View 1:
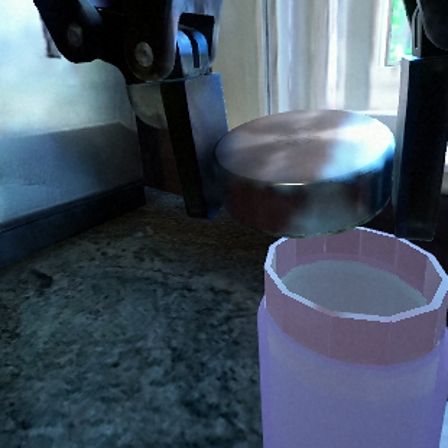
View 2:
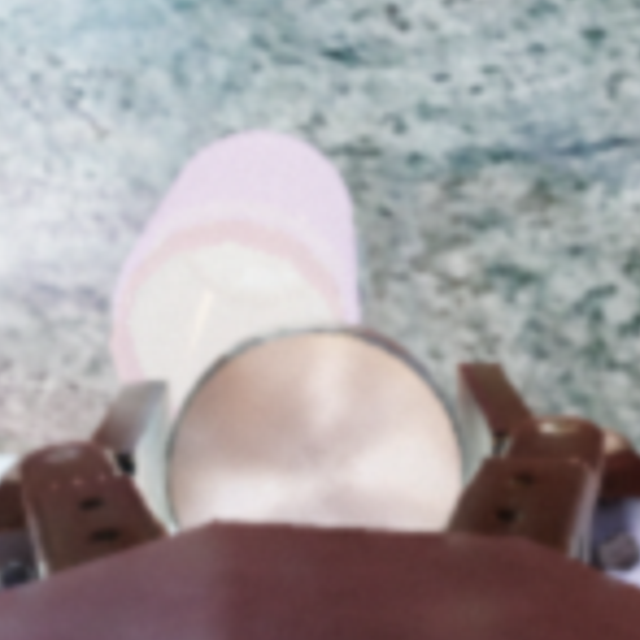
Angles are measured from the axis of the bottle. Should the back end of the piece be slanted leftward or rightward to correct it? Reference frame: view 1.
It should be slanted rightward.
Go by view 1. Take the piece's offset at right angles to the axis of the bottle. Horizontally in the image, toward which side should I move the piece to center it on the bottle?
The right.
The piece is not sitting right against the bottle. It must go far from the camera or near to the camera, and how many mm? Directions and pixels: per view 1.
Near to the camera, by 16 mm.
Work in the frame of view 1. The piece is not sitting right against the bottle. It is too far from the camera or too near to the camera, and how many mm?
Too far from the camera, by 16 mm.
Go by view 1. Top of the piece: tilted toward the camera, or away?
Toward
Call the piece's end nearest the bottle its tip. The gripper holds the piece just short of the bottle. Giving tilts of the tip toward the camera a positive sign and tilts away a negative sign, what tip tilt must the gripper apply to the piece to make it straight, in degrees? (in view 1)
+14.4°
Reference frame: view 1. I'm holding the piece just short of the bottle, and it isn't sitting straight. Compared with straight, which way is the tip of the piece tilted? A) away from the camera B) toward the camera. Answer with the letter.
A
